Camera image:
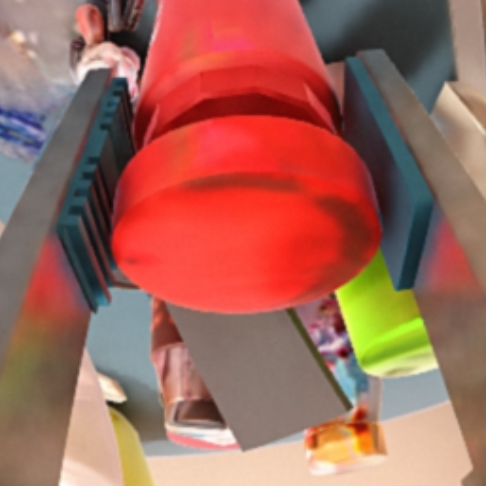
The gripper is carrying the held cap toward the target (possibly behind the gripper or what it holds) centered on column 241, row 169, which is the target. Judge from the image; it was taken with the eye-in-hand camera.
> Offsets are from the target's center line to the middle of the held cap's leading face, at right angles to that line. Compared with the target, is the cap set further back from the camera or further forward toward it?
Further forward
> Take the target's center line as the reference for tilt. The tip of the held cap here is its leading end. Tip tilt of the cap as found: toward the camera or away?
As found, the tip is tilted 6° toward the camera.
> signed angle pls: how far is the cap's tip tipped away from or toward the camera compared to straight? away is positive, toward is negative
-6°
